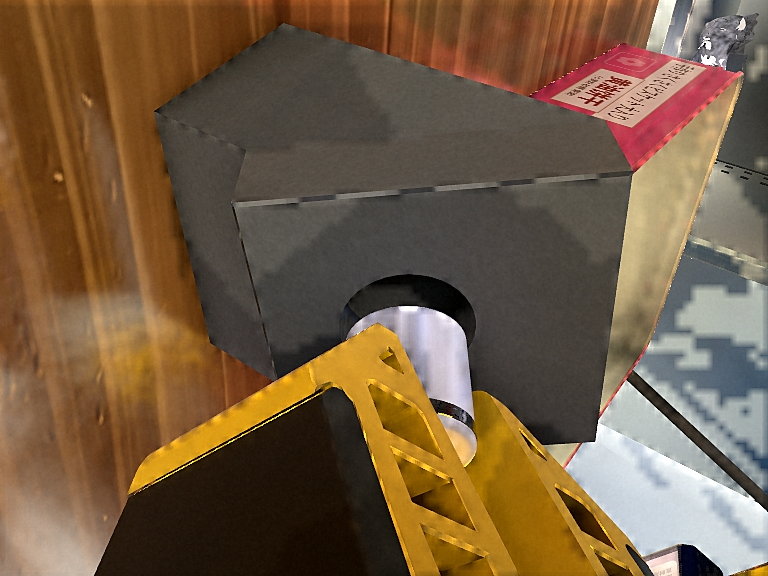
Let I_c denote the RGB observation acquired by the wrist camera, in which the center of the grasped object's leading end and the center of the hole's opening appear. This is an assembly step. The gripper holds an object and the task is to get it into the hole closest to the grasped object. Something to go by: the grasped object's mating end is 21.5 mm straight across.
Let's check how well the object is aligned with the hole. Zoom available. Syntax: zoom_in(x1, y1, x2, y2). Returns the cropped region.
zoom_in(270, 150, 570, 450)
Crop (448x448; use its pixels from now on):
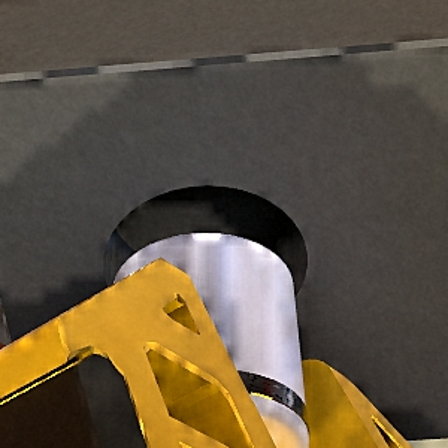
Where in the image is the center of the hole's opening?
(205, 266)
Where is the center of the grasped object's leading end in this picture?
(202, 286)
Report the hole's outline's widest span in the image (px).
204
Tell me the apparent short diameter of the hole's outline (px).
152
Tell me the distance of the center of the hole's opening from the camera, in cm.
13.7 cm
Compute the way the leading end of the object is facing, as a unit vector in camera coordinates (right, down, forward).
[-0.01, -0.76, 0.65]
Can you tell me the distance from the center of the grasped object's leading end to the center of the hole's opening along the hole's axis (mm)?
5.4
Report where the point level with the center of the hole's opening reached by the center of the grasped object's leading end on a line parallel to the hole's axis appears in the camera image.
(201, 256)
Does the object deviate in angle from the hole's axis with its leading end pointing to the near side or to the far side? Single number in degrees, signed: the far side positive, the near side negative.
-11
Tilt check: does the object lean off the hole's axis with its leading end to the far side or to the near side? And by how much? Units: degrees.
11 deg to the near side
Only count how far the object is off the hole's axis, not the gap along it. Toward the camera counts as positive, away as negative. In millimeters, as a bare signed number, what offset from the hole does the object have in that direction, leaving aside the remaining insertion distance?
1.7
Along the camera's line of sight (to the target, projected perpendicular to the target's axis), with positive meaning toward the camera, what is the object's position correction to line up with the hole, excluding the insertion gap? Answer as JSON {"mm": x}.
{"mm": -1.7}
